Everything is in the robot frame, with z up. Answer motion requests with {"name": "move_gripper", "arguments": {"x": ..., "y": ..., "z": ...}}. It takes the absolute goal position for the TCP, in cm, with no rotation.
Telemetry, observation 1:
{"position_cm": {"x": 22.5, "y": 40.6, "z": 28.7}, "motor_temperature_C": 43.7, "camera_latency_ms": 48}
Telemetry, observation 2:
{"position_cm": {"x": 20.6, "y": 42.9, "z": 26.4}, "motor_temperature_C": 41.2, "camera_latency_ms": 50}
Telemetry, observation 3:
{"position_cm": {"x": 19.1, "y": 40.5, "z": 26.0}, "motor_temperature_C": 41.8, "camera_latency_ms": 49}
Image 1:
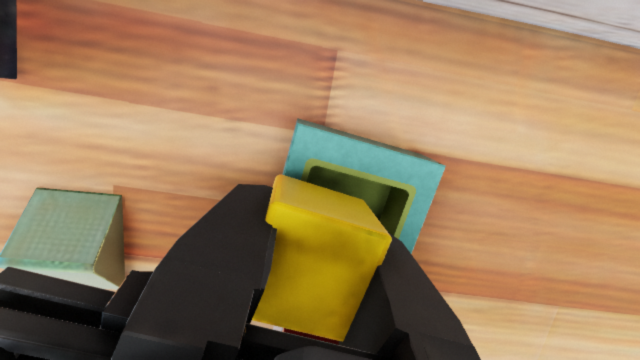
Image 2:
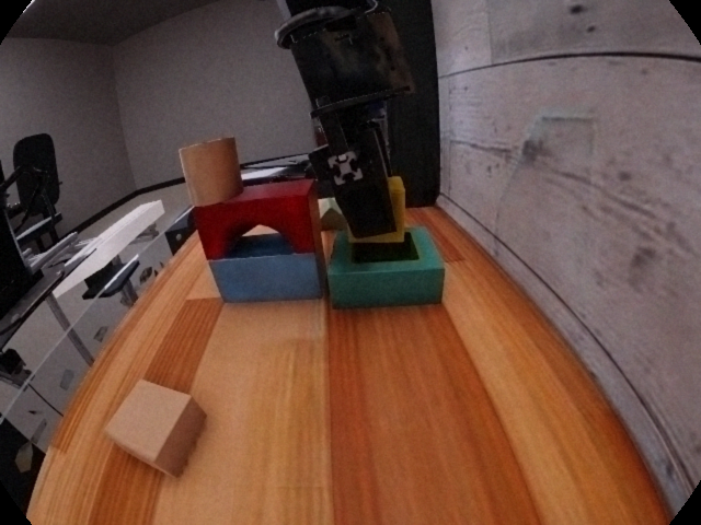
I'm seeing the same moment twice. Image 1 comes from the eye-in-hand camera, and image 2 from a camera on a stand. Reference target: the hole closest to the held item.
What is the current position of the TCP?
{"x": 19.1, "y": 40.5, "z": 26.0}

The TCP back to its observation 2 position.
{"name": "move_gripper", "arguments": {"x": 20.6, "y": 42.9, "z": 26.4}}

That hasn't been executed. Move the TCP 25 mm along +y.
{"name": "move_gripper", "arguments": {"x": 19.1, "y": 43.0, "z": 26.0}}
